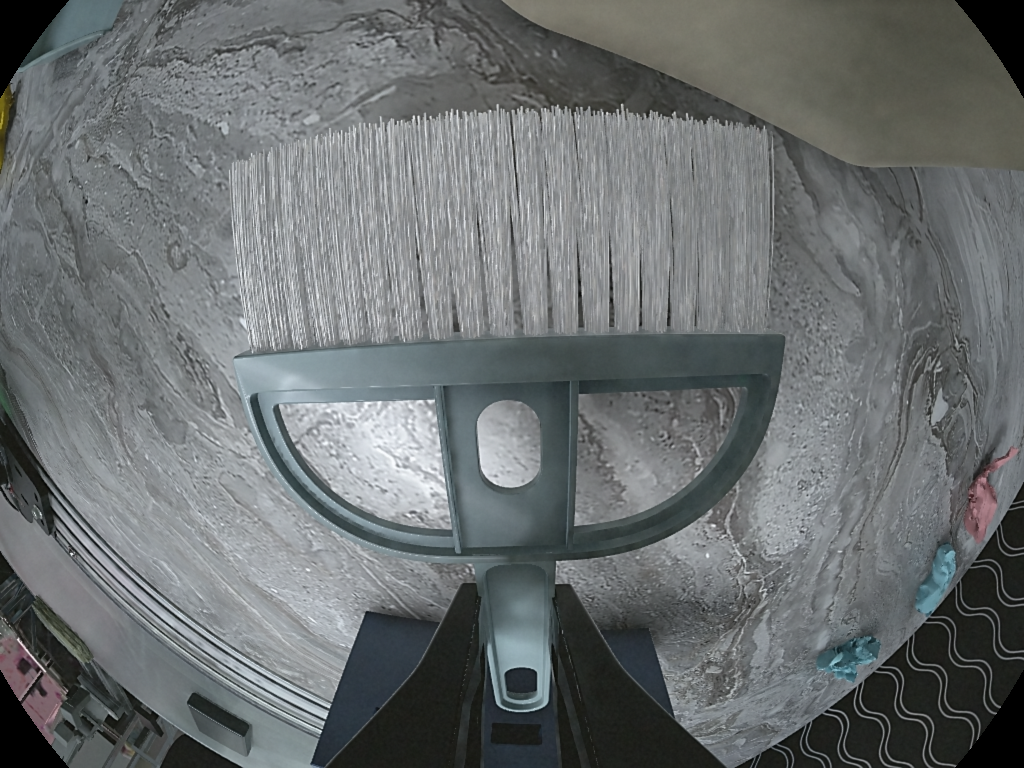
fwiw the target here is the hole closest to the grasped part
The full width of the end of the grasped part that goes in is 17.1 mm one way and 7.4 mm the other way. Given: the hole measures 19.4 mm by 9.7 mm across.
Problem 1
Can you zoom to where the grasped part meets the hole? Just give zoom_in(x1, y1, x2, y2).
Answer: zoom_in(420, 550, 620, 750)
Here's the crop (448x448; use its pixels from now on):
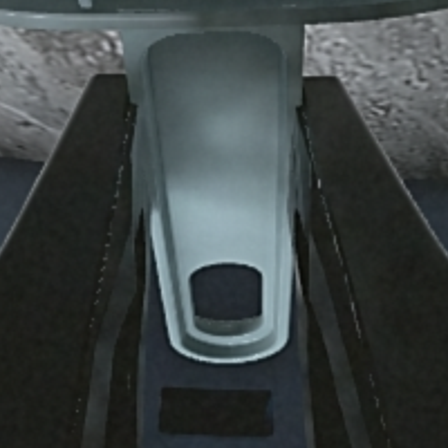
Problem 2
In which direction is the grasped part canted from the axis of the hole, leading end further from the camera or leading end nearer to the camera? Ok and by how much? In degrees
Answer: 3° further
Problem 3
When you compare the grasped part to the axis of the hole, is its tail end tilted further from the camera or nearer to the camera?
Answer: nearer
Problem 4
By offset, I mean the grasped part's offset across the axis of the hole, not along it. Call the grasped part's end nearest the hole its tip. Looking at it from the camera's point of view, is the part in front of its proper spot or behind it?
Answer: behind
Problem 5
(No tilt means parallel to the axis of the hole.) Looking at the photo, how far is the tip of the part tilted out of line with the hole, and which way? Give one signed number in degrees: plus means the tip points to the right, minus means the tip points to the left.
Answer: 7°
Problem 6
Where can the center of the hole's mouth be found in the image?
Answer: (216, 412)
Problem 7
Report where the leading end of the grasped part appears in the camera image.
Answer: (231, 344)
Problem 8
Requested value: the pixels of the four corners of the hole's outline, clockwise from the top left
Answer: (160, 386), (272, 390), (274, 436), (157, 433)
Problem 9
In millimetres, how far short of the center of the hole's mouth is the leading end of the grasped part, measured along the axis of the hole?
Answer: 25.6 mm
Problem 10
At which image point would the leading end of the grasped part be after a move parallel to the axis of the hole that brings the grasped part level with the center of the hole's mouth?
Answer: (217, 403)
